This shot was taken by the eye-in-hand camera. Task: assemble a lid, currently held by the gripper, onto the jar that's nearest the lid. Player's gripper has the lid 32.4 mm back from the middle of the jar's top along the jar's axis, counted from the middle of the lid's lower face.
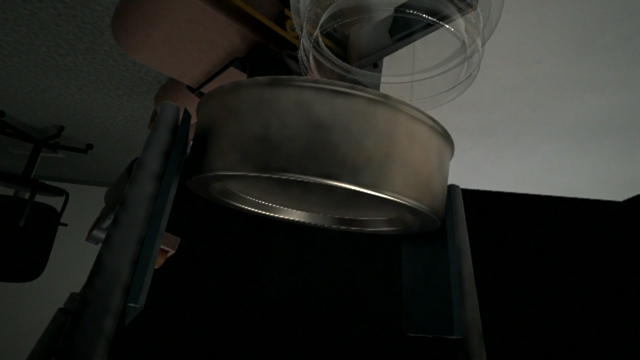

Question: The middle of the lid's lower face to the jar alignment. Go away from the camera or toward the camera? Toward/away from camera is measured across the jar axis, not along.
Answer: away
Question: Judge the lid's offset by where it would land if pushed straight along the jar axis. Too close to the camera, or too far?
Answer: Too close.
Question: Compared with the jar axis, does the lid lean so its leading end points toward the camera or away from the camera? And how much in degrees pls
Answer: toward, 1.2°
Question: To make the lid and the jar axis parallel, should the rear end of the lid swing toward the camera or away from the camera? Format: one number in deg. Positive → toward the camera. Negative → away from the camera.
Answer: 1.2
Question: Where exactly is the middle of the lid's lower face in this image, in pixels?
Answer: (323, 144)
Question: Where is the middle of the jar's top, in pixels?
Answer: (384, 75)
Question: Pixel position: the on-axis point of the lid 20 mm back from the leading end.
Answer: (312, 209)
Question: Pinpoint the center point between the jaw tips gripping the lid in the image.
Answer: (319, 167)
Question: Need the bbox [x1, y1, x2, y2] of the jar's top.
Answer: [299, 8, 480, 116]
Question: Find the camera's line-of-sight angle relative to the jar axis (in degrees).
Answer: 56.0°
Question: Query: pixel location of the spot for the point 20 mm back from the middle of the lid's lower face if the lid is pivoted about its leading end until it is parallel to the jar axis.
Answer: (312, 209)
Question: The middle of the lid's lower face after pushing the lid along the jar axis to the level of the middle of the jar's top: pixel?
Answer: (338, 52)
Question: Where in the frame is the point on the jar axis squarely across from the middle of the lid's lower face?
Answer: (374, 161)
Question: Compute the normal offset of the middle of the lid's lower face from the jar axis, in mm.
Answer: 18.9 mm
